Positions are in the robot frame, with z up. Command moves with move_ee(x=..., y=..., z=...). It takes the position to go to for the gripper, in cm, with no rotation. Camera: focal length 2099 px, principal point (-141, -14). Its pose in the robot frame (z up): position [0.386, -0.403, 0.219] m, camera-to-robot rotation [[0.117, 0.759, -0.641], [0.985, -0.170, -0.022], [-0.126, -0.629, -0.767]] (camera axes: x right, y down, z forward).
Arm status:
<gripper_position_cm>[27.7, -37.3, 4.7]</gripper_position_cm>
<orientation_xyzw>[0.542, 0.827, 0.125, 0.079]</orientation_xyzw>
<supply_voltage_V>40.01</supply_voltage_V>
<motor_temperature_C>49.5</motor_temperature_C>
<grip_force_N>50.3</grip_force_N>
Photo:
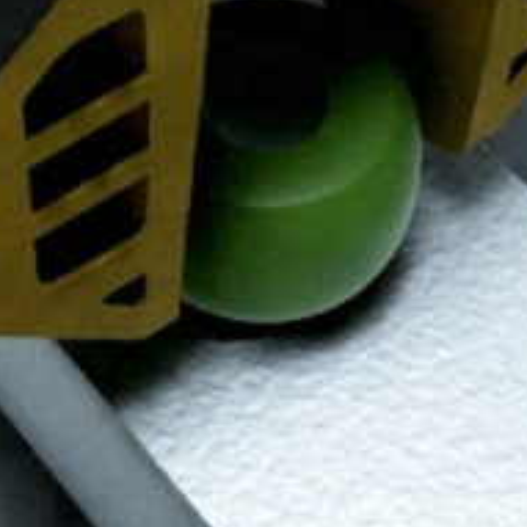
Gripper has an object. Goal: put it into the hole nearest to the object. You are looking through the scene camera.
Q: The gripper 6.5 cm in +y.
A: move_ee(x=27.7, y=-30.8, z=4.7)
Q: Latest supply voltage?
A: 40.01 V
